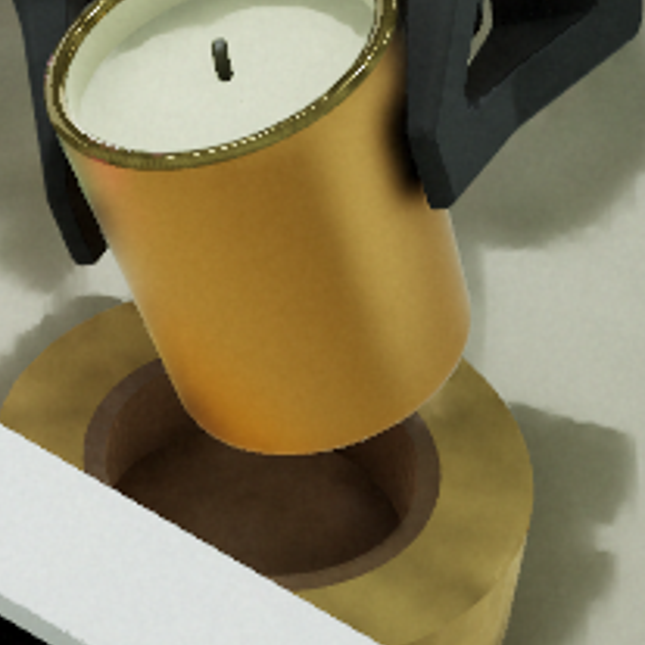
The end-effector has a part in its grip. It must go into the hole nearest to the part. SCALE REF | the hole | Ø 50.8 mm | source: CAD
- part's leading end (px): [325, 354]
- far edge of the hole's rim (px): [276, 355]
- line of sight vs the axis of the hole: 45.6 degrees
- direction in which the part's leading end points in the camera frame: [0.35, 0.65, 0.68]
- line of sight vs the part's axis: 49.0 degrees
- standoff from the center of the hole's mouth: 24 mm
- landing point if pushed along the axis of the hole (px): [310, 465]
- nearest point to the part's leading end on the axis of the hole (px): [275, 349]
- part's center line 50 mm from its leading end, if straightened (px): [361, 98]
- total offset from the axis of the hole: 8 mm
